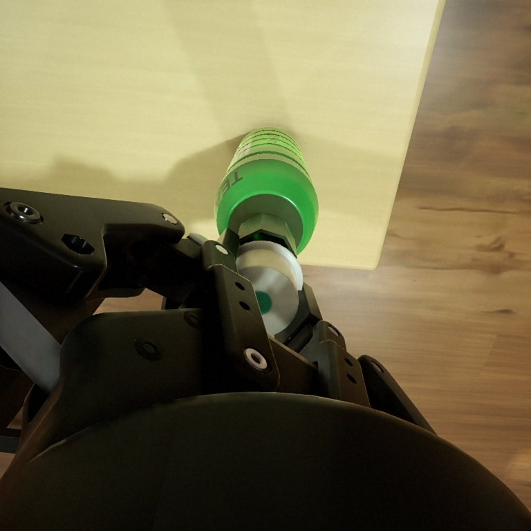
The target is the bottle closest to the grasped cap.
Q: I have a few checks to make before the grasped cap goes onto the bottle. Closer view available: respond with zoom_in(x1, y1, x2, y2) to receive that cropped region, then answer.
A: zoom_in(180, 200, 320, 340)
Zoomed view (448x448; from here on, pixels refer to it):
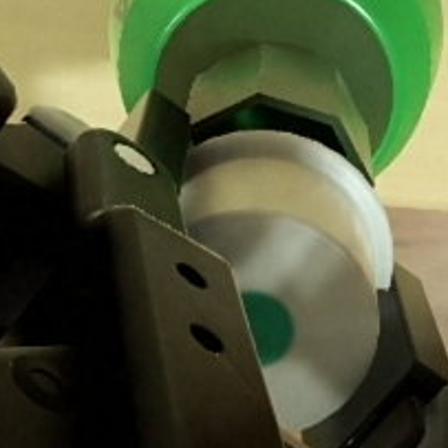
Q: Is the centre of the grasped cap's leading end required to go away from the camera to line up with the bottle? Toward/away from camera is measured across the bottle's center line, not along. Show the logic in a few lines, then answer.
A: Leading end at [261, 255], bottle at [267, 192]
Gap along the axis ≈ 4.9 mm
Pushed straight on, it lands at [262, 238]
Its miss has a component of 46.1 px away from the camera
Scale that way ≈ 6.36 px/mm
Offset = 46.1 / 6.36 = 7.2 mm
Final answer: No
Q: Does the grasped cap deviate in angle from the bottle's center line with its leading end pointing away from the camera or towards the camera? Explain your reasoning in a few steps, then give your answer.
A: If it were straight, the grasped cap would be seen about 30° from end-on
It's seen about 22° from end-on
Its back end leans 30 - 22 = 8° towards the camera, so its leading end points away from the camera
Final answer: Away
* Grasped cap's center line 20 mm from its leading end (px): [252, 317]
